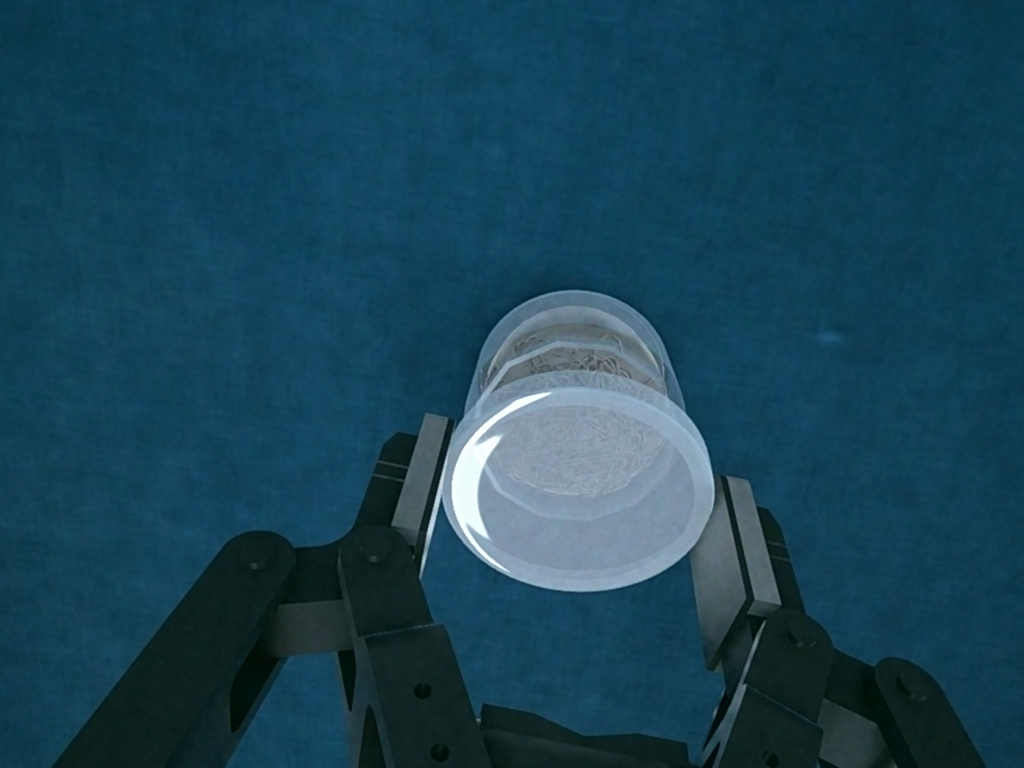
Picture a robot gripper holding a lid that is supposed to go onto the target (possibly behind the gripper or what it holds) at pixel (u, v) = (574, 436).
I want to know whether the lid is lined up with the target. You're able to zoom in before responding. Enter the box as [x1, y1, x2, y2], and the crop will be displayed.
[320, 210, 820, 710]
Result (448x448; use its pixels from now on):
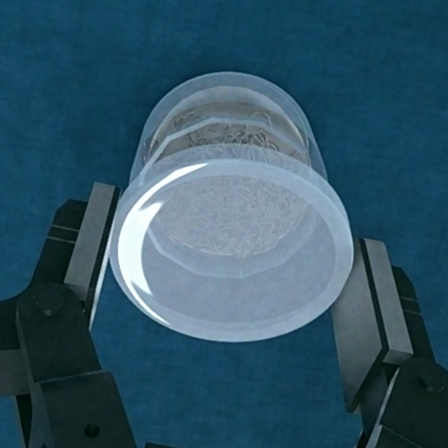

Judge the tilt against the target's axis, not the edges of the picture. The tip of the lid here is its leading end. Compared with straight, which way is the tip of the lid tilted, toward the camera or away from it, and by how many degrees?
Toward the camera, 9°

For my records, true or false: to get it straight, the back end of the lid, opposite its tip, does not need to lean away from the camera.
True

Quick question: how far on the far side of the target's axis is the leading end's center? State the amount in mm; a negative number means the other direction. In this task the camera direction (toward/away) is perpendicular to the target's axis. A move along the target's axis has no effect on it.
-2.6

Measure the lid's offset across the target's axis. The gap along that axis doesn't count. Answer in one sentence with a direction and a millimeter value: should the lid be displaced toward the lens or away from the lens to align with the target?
It should be displaced 2.6 mm away from the lens.
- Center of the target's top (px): (227, 202)
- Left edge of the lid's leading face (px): (113, 241)
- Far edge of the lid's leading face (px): (232, 323)
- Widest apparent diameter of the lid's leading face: 237 px
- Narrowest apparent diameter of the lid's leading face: 179 px

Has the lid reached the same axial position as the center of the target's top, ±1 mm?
No
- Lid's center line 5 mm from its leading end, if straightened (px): (229, 252)
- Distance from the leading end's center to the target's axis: 2.6 mm
